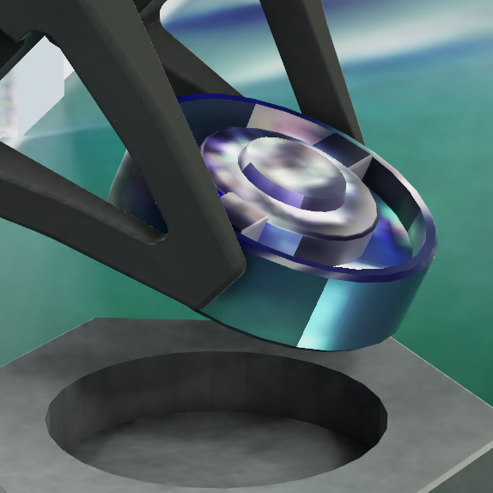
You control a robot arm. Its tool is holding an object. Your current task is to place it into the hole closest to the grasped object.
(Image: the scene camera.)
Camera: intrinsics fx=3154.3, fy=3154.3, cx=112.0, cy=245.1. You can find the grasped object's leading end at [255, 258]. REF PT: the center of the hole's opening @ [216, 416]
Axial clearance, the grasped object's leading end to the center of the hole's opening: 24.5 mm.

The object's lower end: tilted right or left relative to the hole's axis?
Left
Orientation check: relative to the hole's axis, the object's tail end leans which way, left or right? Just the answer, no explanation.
Right
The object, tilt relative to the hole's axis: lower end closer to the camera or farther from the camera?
Farther
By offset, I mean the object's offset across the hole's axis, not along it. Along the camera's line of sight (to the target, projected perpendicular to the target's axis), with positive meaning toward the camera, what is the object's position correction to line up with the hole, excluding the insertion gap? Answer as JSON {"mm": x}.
{"mm": 23.9}
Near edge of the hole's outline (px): [215, 488]
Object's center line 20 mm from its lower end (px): [291, 178]
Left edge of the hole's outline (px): [45, 415]
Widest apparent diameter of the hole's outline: 341 px
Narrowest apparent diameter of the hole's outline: 136 px
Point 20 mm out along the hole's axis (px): [216, 322]
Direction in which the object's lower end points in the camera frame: [-0.34, 0.81, 0.48]
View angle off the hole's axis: 66°
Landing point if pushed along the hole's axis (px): [254, 369]
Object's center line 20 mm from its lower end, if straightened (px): [255, 165]
